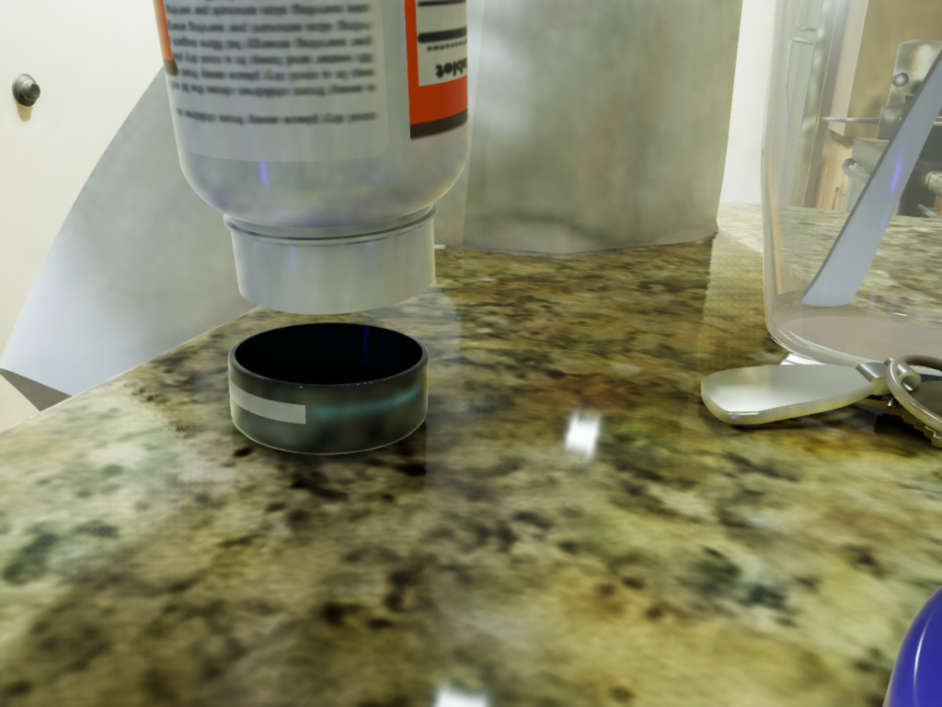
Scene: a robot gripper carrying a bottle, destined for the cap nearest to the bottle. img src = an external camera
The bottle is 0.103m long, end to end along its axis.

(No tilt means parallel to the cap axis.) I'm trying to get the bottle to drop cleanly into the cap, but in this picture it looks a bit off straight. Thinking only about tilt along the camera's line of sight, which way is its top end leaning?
Toward the camera
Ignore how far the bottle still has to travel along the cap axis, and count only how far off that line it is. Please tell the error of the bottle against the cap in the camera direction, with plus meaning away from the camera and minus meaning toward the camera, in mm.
-5 mm
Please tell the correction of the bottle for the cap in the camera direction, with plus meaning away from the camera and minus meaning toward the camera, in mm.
+5 mm
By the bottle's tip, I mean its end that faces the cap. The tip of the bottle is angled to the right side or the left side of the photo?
It is angled to the right side.
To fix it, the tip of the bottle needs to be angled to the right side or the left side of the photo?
It needs to be angled to the left side.
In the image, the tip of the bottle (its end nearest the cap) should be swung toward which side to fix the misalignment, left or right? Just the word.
left
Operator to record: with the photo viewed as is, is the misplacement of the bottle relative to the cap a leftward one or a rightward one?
Rightward
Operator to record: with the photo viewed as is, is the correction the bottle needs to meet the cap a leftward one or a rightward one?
Leftward
